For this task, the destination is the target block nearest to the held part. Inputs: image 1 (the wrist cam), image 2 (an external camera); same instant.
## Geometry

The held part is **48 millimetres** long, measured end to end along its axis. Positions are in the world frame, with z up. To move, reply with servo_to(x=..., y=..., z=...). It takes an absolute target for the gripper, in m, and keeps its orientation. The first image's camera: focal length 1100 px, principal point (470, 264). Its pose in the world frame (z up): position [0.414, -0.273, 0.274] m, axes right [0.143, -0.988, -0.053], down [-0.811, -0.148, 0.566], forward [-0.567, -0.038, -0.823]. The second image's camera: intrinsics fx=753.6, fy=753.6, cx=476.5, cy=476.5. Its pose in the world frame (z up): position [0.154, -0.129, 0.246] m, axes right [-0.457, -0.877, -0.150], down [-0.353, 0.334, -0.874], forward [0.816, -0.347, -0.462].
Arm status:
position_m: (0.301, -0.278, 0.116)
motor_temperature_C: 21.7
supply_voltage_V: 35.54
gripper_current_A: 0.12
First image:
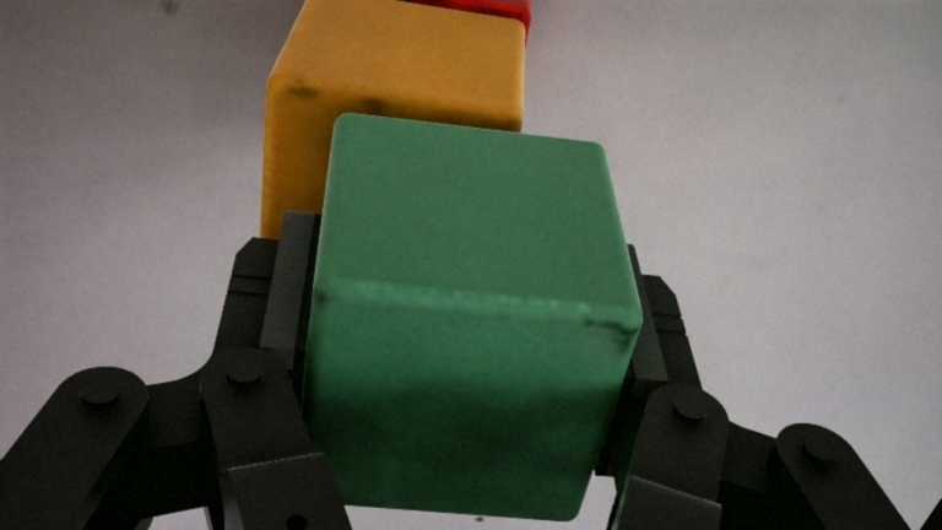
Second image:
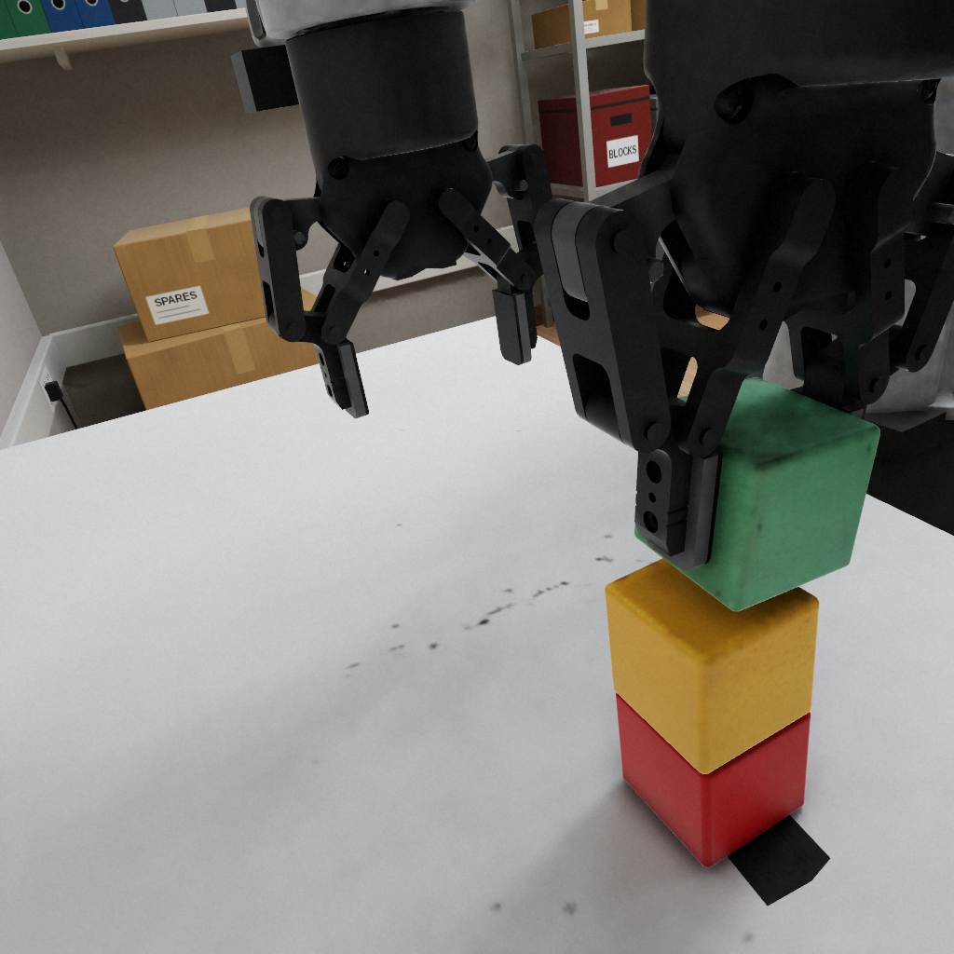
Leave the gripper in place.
servo_to(x=0.301, y=-0.278, z=0.116)

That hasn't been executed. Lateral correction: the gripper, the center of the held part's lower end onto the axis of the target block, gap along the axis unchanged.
servo_to(x=0.299, y=-0.264, z=0.116)
